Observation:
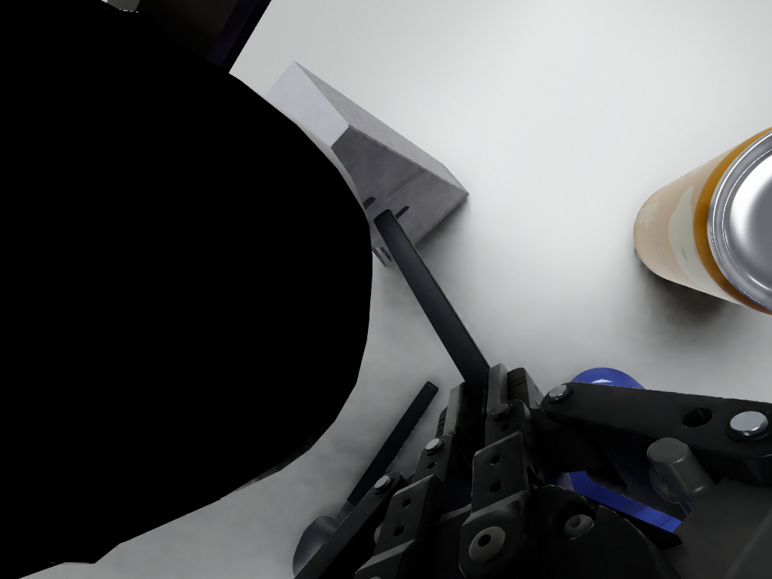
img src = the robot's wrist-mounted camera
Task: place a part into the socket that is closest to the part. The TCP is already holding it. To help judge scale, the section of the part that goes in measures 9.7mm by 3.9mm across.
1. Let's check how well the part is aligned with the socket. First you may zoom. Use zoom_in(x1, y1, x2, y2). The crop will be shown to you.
zoom_in(320, 160, 450, 290)
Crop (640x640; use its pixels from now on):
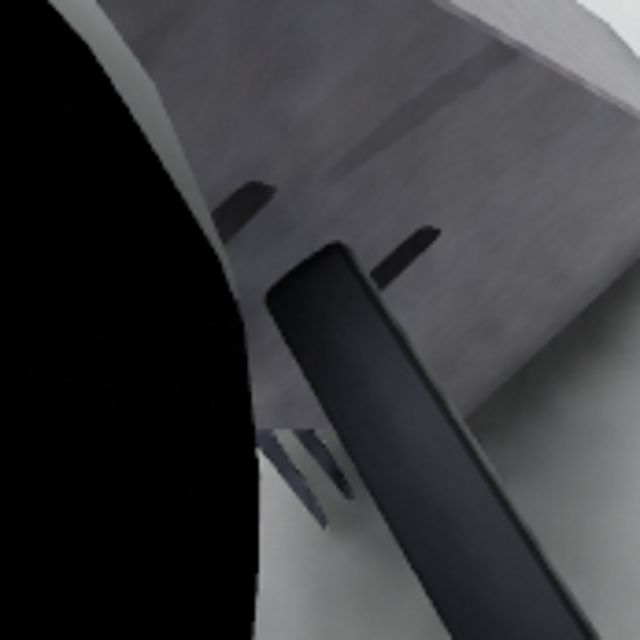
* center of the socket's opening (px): (204, 243)
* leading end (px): (300, 264)
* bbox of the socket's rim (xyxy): [135, 181, 276, 302]
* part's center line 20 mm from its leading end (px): (419, 463)
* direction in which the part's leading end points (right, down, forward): [-0.49, -0.85, 0.17]
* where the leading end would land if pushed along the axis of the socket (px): (260, 216)
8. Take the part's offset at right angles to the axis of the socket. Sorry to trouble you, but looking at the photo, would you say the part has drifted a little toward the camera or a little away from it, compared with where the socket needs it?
away
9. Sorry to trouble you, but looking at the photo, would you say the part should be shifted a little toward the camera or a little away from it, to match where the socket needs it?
toward
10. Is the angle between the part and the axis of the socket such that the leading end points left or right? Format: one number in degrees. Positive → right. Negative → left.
9
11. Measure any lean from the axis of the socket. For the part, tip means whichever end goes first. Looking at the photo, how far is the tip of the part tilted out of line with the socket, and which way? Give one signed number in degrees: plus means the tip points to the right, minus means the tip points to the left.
9°
